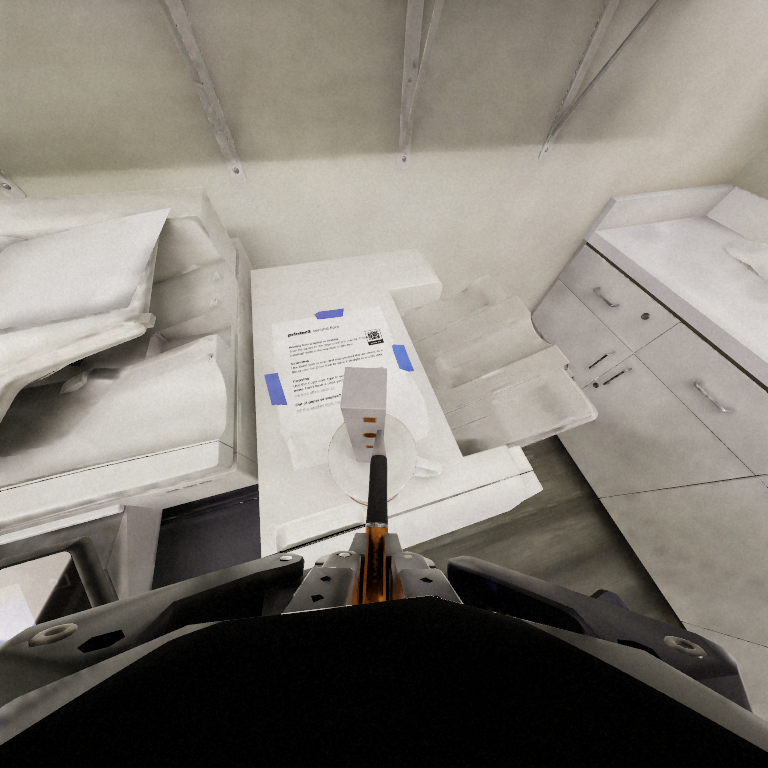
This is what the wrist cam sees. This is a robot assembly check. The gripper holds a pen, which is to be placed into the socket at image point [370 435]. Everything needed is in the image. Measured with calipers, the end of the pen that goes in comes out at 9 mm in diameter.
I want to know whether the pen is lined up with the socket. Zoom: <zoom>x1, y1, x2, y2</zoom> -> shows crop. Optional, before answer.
<zoom>320, 410, 420, 510</zoom>
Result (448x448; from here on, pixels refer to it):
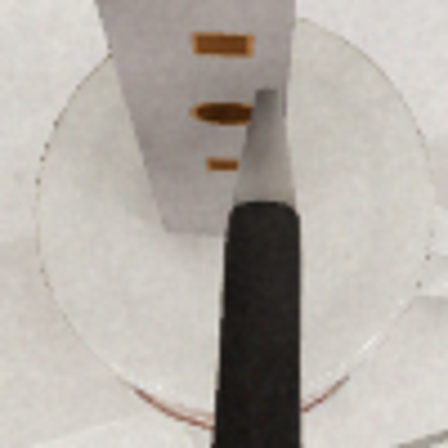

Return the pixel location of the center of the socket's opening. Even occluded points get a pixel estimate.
[226, 113]

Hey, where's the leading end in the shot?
[268, 92]

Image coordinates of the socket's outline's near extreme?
[226, 103]

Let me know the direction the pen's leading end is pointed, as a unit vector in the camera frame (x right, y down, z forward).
[0.02, -0.80, 0.60]

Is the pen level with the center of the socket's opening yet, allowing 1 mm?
yes

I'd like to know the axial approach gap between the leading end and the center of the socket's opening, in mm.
0.3 mm

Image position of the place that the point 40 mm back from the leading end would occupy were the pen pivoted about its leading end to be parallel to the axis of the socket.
[257, 388]

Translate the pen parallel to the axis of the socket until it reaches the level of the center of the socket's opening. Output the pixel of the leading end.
[268, 91]

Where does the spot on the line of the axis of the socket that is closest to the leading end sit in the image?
[226, 115]

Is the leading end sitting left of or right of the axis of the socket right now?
right

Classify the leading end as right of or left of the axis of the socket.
right

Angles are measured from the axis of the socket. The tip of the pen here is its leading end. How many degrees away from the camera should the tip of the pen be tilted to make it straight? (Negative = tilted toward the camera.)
-6.7°

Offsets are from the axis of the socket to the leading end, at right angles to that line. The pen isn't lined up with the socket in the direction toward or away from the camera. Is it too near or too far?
Too near

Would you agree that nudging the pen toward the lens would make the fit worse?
Yes
